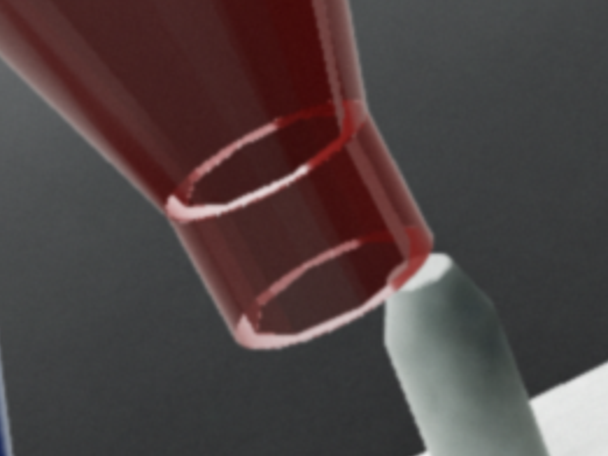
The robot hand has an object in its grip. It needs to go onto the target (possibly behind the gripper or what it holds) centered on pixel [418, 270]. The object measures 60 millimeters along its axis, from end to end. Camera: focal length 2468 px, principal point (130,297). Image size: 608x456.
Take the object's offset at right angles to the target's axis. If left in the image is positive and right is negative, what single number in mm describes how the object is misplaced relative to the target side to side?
+10 mm

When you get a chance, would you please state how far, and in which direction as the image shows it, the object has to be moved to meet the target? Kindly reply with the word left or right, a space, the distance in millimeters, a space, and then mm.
right 10 mm

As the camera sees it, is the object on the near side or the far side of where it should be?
the near side

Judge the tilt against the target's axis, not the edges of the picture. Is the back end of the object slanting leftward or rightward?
It slants leftward.

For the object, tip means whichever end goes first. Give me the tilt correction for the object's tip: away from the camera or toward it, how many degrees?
Away from the camera, 7°
